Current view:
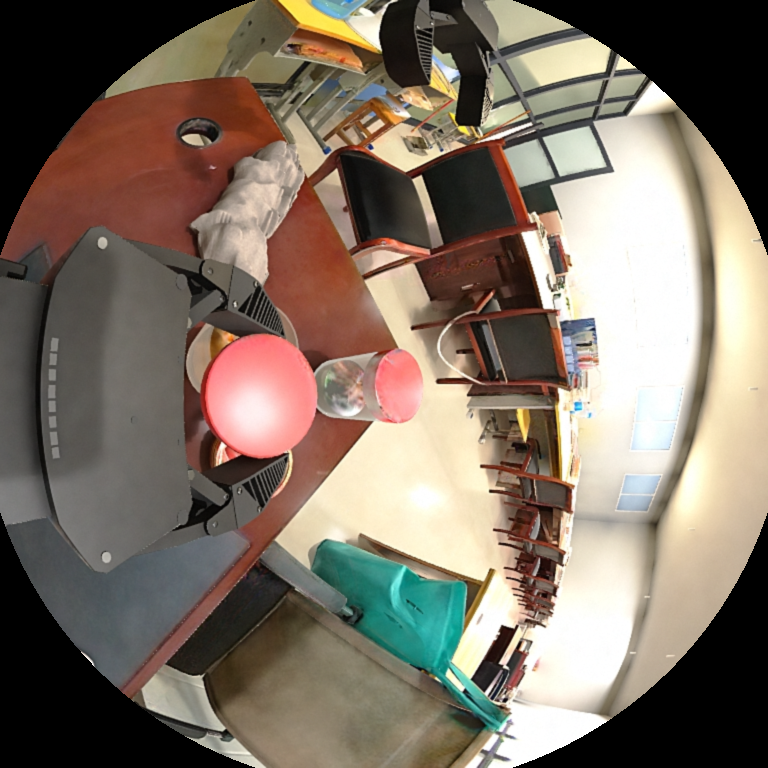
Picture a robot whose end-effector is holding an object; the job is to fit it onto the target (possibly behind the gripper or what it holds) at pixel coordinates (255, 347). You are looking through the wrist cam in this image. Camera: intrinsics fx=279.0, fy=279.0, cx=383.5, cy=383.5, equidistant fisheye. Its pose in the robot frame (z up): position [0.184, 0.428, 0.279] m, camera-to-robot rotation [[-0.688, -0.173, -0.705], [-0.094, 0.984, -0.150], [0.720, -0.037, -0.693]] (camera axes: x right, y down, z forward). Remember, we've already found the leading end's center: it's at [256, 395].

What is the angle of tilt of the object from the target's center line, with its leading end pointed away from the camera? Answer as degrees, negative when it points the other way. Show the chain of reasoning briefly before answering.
If it were straight, the object would be seen about 20° from end-on
It's seen about 20° from end-on
Its back end leans 20 - 20 = 0°
=> 0
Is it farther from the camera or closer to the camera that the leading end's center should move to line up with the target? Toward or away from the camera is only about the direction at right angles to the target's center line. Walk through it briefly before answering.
Leading end at [256, 395], target at [255, 347]
Gap along the axis ≈ 4.6 mm
Pushed straight on, it lands at [254, 395]
Its miss has a component of 11.4 px closer to the camera
Scale that way ≈ 1.44 px/mm
Offset = 11.4 / 1.44 = 7.9 mm
=> Farther
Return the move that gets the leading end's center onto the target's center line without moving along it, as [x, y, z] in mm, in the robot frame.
[4.3, -30.2, 0.0]
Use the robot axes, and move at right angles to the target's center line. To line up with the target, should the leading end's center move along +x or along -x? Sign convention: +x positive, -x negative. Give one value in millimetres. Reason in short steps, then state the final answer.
Move down in the image ≈ -29.4 mm, along [-0.39, 0.92, 0.00]
Move farther from the camera ≈ 7.9 mm, along [-0.92, -0.39, 0.00]
x: -29.4 × -0.39 + 7.9 × -0.92 = 4.2 mm
=> 4.2
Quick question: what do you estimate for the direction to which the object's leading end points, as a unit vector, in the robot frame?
[0.00, 0.00, -1.00]
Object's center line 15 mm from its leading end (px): [265, 395]
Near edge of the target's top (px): [208, 357]
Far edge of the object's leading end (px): [304, 382]
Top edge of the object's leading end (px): [244, 337]
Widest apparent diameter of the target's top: 99 px
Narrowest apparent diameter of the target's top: 90 px
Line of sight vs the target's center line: 22°
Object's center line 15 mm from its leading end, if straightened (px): [265, 395]
